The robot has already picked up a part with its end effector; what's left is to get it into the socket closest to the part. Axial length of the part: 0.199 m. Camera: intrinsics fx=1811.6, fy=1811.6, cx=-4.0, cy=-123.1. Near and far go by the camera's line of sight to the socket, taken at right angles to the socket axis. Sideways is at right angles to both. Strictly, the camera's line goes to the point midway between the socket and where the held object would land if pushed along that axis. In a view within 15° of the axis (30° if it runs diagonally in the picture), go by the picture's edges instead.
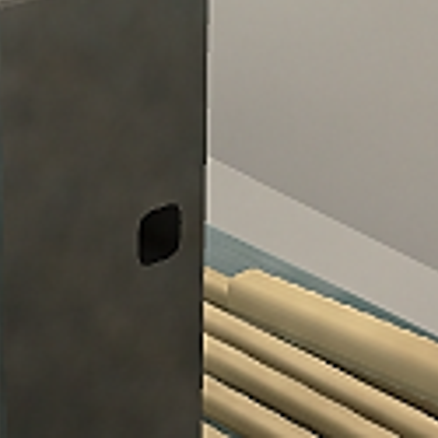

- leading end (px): [240, 290]
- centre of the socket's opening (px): [159, 234]
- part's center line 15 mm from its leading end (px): [331, 328]
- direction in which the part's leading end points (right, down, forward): [-0.63, -0.13, 0.77]
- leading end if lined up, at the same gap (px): [254, 279]
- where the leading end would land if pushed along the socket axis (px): [146, 244]
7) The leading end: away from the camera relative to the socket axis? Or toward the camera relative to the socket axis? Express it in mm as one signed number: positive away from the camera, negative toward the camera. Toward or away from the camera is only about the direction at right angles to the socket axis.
-1.7
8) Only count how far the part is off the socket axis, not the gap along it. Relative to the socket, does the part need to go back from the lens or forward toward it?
Back from the lens, 1.7 mm.
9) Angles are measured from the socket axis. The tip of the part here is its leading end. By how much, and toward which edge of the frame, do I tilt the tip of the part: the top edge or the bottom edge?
3° toward the top edge
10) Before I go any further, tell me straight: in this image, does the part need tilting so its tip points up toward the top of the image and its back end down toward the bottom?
Yes
